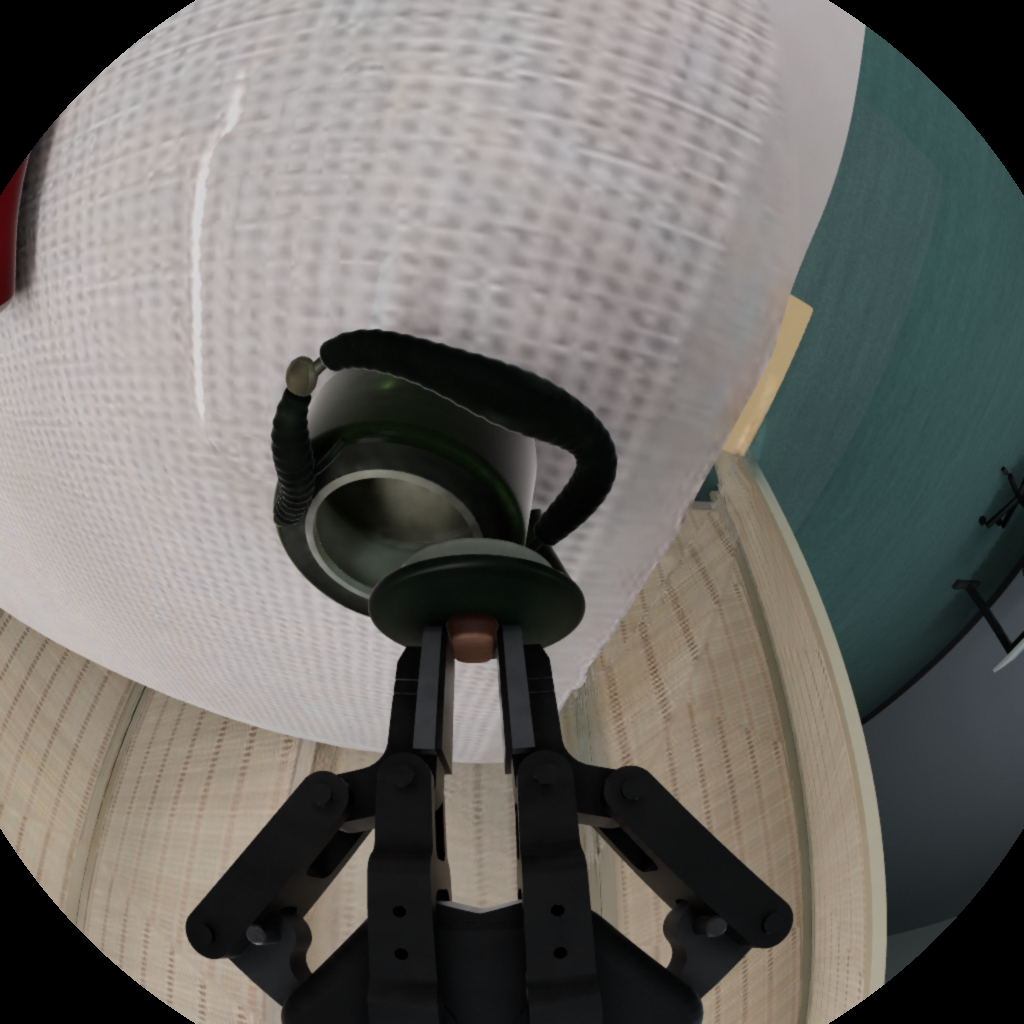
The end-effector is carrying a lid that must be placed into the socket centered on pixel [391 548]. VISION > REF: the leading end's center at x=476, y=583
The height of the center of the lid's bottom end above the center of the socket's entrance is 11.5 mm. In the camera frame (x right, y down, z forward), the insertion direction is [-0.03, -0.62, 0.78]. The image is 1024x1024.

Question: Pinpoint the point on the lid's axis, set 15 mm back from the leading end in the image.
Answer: x=477, y=628

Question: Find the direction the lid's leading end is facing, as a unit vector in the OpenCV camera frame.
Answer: [-0.05, -0.76, 0.65]

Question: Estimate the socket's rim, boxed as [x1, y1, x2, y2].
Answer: [313, 478, 476, 602]

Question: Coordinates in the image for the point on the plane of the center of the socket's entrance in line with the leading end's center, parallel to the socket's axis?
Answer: x=477, y=556

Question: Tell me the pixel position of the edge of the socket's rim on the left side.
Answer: x=312, y=534

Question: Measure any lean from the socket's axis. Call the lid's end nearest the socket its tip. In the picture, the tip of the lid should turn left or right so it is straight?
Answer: right

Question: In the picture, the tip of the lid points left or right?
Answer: left

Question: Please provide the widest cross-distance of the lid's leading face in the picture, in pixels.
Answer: 157

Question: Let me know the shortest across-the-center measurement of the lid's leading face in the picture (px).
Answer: 82

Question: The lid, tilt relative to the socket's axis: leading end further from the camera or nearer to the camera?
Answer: Nearer

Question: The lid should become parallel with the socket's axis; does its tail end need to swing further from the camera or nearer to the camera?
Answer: Nearer

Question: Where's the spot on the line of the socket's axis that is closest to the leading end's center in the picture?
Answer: x=385, y=574

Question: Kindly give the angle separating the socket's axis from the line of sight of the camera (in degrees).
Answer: 45.3
